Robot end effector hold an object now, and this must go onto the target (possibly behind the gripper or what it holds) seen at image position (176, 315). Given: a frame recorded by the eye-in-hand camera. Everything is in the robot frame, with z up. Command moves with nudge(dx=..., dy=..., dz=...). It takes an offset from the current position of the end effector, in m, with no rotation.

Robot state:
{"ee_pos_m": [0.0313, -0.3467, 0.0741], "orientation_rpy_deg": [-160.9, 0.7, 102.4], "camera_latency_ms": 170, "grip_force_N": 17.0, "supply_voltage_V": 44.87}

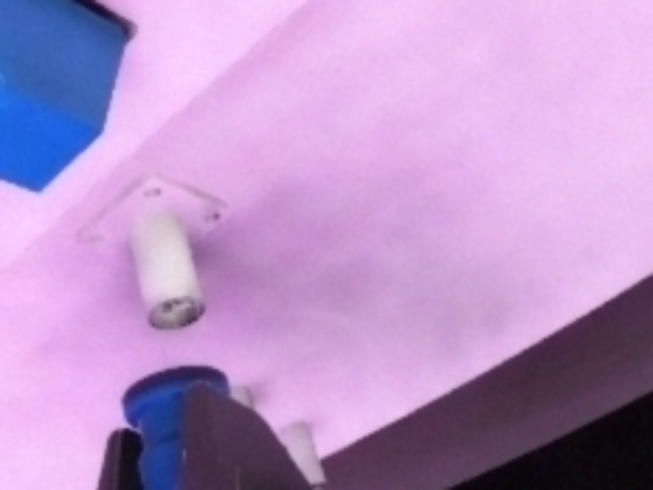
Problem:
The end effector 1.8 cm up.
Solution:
nudge(dx=0.0000, dy=0.0000, dz=0.0180)
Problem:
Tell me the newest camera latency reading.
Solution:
170 ms
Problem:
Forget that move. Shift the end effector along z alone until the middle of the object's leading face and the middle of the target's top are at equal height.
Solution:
nudge(dx=0.0000, dy=0.0000, dz=-0.0118)
